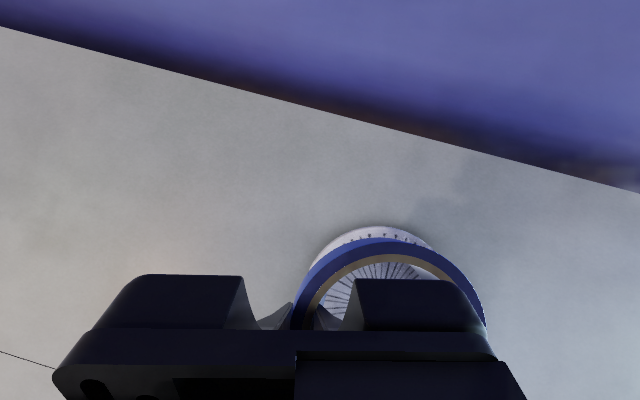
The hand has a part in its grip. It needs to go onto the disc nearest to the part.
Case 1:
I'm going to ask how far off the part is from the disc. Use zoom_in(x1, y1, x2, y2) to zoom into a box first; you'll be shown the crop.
zoom_in(220, 80, 540, 400)
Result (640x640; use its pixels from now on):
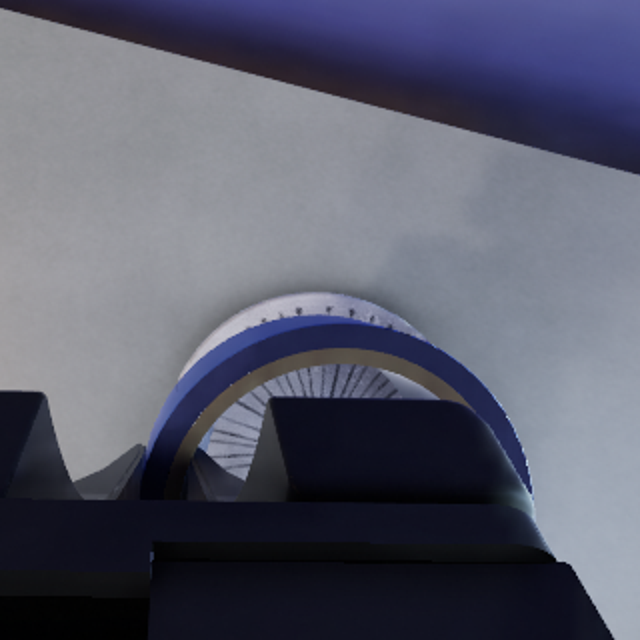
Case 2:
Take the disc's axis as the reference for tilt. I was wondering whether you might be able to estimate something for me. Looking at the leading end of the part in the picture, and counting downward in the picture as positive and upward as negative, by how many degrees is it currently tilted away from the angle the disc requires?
-5°
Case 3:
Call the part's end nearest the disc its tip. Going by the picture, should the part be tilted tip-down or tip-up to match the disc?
tip-down
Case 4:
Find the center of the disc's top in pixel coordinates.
(320, 452)
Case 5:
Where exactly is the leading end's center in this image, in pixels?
(314, 481)
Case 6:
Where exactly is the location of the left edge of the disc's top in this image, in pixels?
(160, 452)
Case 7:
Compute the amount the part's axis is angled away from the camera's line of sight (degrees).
25
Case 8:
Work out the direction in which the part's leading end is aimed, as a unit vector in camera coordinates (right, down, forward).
[-0.06, 0.05, 1.00]
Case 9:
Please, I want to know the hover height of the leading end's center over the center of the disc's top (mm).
21
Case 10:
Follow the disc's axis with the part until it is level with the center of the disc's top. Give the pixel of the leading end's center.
(301, 462)
